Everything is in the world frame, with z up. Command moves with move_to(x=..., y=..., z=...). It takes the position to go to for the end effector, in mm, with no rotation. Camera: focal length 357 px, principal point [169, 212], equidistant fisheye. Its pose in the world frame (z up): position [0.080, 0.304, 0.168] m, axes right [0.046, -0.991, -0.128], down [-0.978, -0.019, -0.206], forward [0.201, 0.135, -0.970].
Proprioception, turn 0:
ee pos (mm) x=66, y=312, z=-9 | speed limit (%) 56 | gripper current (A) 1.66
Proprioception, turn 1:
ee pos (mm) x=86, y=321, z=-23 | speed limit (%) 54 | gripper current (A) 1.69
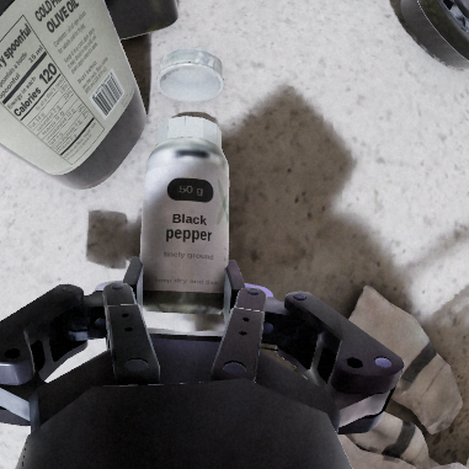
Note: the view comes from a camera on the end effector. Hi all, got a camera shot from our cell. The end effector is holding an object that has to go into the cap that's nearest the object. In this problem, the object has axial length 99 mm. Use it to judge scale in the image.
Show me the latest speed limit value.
54%
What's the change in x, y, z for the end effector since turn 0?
x=20, y=9, z=-14
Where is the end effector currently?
x=86, y=321, z=-23
